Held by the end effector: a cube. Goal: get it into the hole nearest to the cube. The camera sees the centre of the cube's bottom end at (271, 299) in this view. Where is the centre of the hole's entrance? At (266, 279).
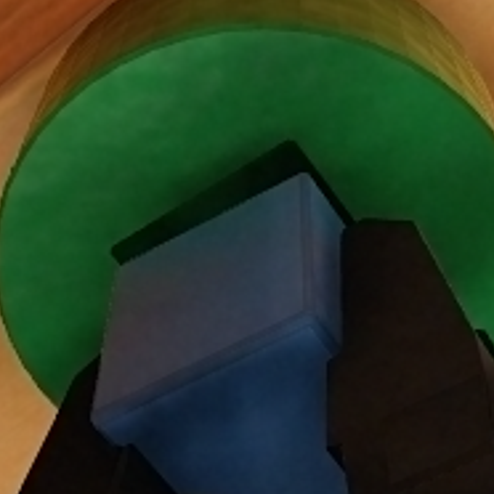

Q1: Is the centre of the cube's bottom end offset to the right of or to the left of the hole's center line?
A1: Right
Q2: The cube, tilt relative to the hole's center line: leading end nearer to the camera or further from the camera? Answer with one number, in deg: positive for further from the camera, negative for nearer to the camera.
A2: -5
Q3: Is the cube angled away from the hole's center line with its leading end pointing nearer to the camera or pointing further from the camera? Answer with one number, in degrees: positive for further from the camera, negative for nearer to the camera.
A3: -5
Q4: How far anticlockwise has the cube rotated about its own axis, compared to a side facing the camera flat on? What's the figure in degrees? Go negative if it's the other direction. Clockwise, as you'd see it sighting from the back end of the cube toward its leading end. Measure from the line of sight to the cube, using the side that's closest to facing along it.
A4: +31
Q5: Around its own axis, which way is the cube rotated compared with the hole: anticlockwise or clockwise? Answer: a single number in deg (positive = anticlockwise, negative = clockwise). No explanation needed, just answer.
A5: -3
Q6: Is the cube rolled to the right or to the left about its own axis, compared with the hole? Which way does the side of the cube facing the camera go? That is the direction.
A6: Right
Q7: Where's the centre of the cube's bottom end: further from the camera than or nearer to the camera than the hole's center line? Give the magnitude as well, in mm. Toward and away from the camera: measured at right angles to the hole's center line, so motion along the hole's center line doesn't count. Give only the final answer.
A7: 6 mm nearer
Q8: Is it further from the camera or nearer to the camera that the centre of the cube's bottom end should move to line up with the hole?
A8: Further
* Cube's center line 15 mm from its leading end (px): (271, 376)
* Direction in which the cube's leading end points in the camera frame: [-0.04, -0.50, 0.87]
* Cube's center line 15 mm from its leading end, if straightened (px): (270, 367)
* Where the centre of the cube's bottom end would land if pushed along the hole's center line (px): (272, 244)
